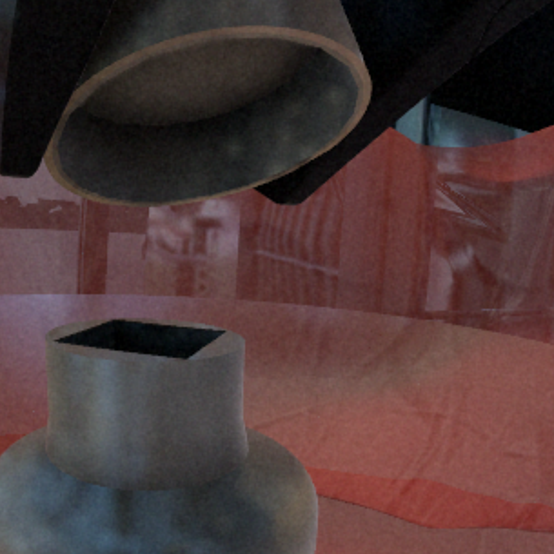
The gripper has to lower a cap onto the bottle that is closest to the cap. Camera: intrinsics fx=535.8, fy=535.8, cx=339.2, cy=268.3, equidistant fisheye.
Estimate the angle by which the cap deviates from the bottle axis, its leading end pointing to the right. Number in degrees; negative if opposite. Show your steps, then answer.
Leading end at (211, 136)
10 mm back along its center line: (196, 69)
If it were straight, that would be at (219, 56)
The difference has a component of 20.1 px to the left
At about 8.03 px/mm, that's 20.1 / 8.03 = 2.5 mm
Its top leans asin(2.5 / 10) = 14° that way, so its leading end points to the right
Final answer: 14

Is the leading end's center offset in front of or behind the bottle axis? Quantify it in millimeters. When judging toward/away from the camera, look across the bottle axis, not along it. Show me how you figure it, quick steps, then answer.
Leading end at (211, 136), bottle at (144, 336)
Gap along the axis ≈ 27.9 mm
Pushed straight on, it lands at (199, 369)
Its miss has a component of 31.8 px toward the viewer
Scale that way ≈ 1.72 px/mm
Offset = 31.8 / 1.72 = 18.5 mm
Final answer: In front, 18.5 mm

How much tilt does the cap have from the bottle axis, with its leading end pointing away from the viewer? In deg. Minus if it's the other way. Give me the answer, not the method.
-21

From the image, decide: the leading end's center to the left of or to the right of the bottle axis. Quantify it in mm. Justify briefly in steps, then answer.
Leading end at (211, 136), bottle at (144, 336)
Gap along the axis ≈ 27.9 mm
Pushed straight on, it lands at (199, 369)
Its miss has a component of 54.3 px to the right
Scale that way ≈ 7.19 px/mm
Offset = 54.3 / 7.19 = 7.6 mm
Final answer: Right, 7.6 mm

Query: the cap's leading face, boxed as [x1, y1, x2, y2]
[44, 25, 371, 206]

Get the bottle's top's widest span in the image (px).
200 px

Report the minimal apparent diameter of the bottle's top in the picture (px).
44 px

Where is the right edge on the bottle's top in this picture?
(244, 338)

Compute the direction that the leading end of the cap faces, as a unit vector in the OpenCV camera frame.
[0.29, 0.94, -0.19]

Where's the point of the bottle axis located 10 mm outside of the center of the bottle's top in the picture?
(146, 270)

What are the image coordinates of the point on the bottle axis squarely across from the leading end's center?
(153, 152)
